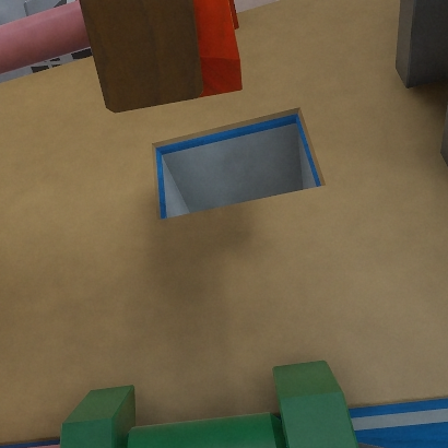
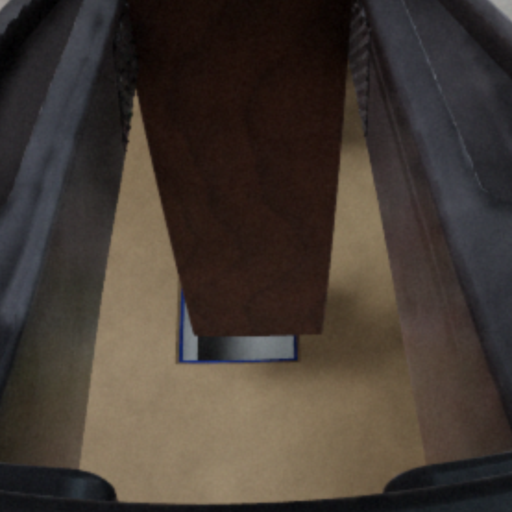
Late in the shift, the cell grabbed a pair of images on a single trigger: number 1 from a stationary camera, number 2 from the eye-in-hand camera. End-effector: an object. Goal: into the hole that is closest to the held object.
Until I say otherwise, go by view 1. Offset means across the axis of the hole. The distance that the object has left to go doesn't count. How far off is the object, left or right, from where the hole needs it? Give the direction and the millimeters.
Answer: 6.6 mm left
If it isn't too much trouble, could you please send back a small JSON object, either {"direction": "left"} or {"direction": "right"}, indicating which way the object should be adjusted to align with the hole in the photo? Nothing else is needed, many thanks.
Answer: {"direction": "right"}
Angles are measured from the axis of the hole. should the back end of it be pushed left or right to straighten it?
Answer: left
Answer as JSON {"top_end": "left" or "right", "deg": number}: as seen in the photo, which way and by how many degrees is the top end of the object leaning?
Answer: {"top_end": "right", "deg": 5}
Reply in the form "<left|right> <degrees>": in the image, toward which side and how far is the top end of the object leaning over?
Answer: right 5
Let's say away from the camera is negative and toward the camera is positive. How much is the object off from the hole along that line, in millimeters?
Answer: +5.0 mm
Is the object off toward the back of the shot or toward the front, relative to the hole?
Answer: Toward the front
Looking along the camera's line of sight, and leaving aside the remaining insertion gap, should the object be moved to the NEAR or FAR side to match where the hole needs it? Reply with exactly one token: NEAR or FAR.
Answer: FAR
